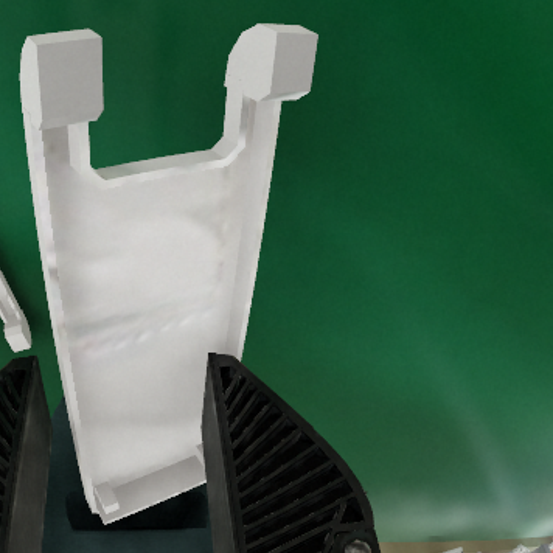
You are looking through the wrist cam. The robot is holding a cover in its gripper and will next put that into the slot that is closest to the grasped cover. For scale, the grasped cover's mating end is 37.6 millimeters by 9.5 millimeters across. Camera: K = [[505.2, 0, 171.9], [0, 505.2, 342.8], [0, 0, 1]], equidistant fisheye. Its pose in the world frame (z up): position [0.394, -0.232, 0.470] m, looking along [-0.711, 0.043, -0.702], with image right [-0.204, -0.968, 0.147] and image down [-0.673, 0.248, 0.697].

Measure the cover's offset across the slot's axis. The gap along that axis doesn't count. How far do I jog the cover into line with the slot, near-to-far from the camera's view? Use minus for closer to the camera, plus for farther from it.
-2.7 mm
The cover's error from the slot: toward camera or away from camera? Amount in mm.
Away from camera, 2.7 mm.
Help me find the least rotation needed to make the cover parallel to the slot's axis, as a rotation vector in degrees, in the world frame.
[0, -1, -11]
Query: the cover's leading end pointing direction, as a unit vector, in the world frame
[-0.97, 0.24, 0.01]
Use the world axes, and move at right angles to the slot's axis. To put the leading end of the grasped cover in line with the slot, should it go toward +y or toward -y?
+y
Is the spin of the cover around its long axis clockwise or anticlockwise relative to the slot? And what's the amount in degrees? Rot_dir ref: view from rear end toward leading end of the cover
19° anticlockwise
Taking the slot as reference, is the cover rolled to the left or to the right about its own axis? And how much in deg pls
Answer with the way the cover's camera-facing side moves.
19° right
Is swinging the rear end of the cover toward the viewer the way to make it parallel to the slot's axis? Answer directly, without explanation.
No
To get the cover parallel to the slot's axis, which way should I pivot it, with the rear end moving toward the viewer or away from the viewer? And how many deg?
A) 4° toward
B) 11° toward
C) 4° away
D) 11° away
C
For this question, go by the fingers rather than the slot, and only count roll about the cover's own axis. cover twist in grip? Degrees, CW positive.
-24°
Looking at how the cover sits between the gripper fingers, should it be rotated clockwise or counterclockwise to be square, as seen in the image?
Clockwise
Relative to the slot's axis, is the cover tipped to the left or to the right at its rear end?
Left
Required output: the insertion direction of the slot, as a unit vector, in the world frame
[-0.91, 0.41, 0.00]
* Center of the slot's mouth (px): [138, 510]
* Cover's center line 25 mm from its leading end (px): [159, 428]
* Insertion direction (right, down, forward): [-0.21, 0.72, 0.67]
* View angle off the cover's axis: 30°
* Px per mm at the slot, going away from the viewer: 3.1
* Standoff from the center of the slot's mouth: 11.8 mm
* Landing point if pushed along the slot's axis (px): [150, 506]
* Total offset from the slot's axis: 3.7 mm
